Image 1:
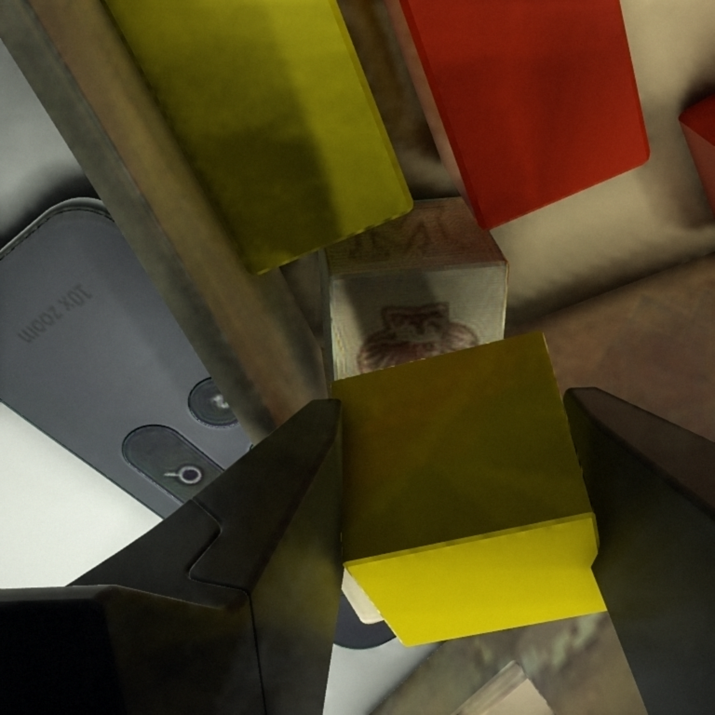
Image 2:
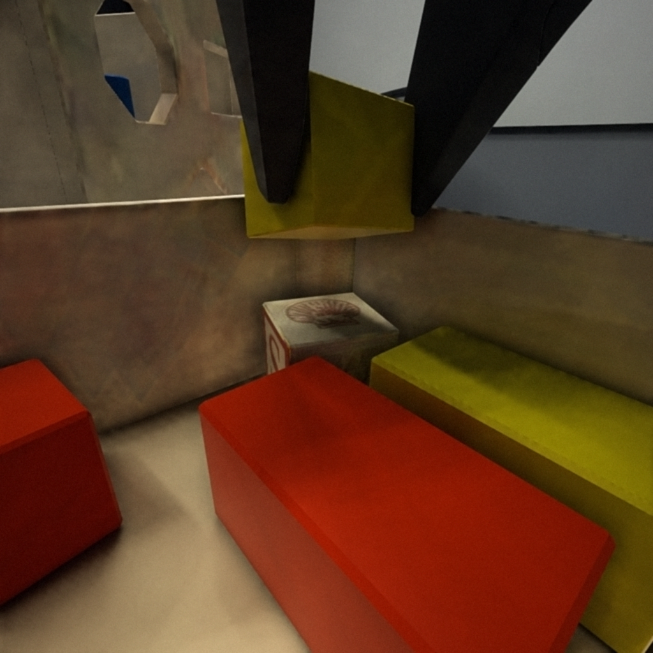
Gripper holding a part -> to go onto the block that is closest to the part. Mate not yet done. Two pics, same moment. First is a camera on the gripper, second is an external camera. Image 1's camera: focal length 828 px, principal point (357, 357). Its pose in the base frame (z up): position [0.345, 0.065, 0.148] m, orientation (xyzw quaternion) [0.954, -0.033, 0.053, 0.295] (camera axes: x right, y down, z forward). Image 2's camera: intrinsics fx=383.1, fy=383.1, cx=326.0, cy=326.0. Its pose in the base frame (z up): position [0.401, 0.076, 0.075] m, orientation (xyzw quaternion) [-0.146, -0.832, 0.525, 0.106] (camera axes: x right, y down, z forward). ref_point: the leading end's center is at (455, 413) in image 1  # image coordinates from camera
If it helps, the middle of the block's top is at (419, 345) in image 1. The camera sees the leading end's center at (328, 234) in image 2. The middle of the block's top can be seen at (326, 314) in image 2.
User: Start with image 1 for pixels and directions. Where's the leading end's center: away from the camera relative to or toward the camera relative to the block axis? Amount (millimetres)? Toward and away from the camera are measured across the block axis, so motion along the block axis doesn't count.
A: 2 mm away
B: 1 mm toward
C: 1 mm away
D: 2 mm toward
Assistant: D

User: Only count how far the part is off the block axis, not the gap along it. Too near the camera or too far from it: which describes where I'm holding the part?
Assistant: Too near the camera.

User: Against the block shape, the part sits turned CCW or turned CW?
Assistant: CCW

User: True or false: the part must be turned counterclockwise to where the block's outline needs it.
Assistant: False

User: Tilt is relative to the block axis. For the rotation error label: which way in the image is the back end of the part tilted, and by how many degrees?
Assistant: Left, 7°

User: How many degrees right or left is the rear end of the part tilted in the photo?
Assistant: 7° left.

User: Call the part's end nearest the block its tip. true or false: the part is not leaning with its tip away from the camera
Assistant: true

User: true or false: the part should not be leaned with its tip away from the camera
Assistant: false

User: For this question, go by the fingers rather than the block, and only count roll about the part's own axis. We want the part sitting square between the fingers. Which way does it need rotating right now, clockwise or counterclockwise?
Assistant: It needs rotating clockwise, by 14°.

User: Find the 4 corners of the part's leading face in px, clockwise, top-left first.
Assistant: (329, 379), (541, 327), (564, 442), (385, 481)

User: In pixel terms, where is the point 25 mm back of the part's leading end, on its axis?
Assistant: (484, 574)

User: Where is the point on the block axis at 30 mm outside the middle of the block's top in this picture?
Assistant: (458, 462)

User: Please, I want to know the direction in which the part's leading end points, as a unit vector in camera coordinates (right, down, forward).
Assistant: [-0.07, -0.77, 0.63]

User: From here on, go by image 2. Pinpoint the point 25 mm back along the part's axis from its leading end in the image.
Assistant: (324, 123)

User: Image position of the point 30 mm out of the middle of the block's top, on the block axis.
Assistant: (329, 199)

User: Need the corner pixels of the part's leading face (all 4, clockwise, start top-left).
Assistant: (246, 237), (313, 226), (415, 230), (337, 239)

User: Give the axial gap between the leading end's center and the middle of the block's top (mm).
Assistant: 22 mm

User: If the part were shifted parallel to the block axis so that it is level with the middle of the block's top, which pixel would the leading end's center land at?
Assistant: (325, 319)

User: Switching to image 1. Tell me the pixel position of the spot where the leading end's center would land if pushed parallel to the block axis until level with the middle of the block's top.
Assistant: (426, 331)
